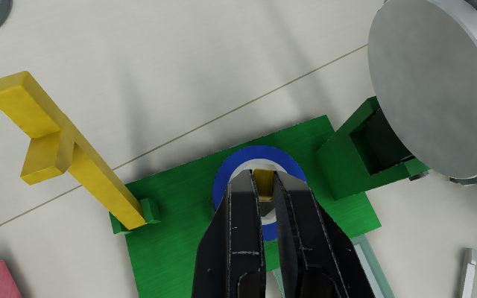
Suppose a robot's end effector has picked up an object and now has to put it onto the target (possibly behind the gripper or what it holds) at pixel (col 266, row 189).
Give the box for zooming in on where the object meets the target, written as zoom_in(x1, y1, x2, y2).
zoom_in(230, 150, 330, 250)
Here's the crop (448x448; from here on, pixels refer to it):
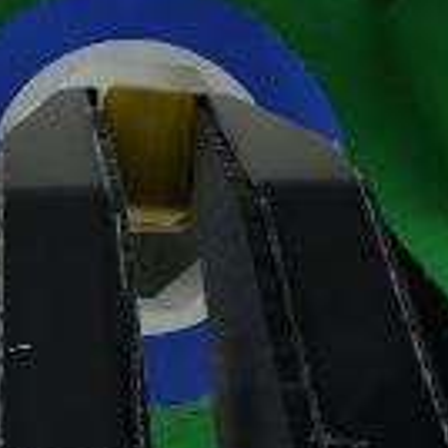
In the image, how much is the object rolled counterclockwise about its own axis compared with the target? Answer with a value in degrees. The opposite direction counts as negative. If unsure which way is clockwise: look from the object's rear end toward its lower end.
-6
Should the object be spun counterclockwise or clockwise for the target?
Counterclockwise
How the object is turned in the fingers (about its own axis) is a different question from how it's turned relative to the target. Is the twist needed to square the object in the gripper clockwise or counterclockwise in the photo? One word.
counterclockwise
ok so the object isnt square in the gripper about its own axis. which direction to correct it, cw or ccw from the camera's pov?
ccw
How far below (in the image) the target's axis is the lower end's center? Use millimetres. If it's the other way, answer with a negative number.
3.2
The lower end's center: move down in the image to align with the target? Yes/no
No
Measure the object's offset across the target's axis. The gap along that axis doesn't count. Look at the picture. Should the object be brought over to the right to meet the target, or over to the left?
right
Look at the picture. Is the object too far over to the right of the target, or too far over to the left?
left
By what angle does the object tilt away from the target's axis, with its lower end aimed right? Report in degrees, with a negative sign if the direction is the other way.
0
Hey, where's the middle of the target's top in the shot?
x=160, y=178
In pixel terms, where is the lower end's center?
x=141, y=162
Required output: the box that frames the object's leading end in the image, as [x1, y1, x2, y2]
[91, 98, 189, 227]
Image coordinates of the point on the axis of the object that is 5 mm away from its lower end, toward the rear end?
x=145, y=152
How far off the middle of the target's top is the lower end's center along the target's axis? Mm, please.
Can't tell exactly from nearly end-on: probably 29 to 45 mm. A side view would settle it.
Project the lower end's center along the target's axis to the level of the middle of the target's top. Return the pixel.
x=120, y=206
